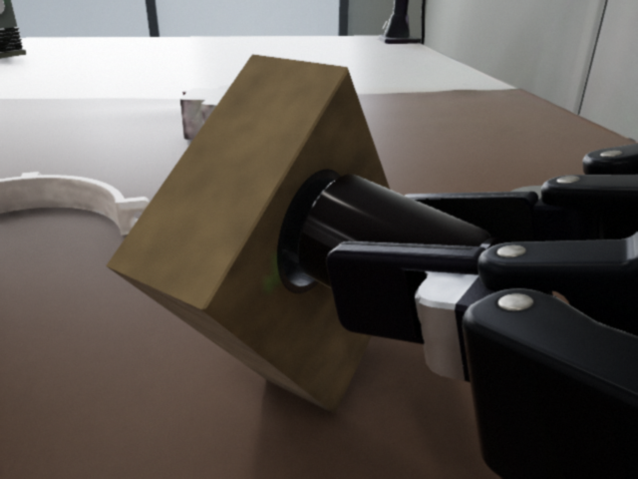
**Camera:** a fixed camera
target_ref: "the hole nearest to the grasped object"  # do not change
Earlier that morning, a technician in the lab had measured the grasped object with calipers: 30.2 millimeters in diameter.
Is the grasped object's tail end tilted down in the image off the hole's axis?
yes
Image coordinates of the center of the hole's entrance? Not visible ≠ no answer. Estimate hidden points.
(315, 232)
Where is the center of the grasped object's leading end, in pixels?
(330, 224)
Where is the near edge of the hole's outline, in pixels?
(286, 224)
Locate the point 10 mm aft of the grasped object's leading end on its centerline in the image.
(360, 239)
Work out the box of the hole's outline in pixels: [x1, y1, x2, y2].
[282, 177, 344, 286]
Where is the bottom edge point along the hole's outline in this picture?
(299, 286)
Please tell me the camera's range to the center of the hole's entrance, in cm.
14.6 cm
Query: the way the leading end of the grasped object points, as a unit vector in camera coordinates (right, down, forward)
[-0.79, -0.40, 0.46]
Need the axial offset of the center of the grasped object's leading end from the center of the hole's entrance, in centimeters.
0.33
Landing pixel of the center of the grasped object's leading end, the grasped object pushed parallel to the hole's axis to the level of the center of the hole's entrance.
(320, 221)
